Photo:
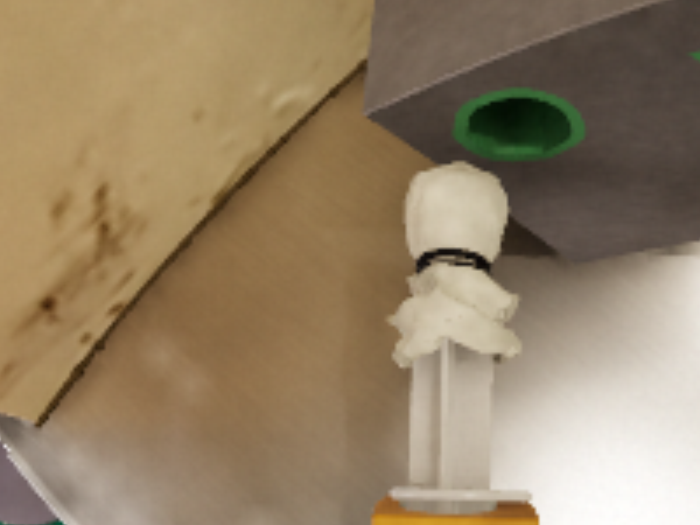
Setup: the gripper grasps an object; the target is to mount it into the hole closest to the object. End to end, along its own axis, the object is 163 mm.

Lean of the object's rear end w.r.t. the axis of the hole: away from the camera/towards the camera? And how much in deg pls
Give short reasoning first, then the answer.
If it were straight, the object would be seen about 60° from end-on
It's seen about 60° from end-on
Its rear end leans 60 - 60 = 0°
Final answer: 0 degrees
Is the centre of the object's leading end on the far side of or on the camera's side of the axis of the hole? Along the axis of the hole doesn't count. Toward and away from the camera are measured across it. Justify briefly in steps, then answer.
Leading end at (457,174), hole at (519,128)
Gap along the axis ≈ 7.9 mm
Pushed straight in, it lands at (458,140)
Its miss has a component of 11.9 px away from the camera
Scale that way ≈ 2.81 px/mm
Offset = 11.9 / 2.81 = 4.2 mm
Final answer: Far side
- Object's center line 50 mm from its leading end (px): (452,438)
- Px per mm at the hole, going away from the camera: 2.9
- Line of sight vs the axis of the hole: 56 degrees
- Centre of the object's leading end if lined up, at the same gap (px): (520,163)
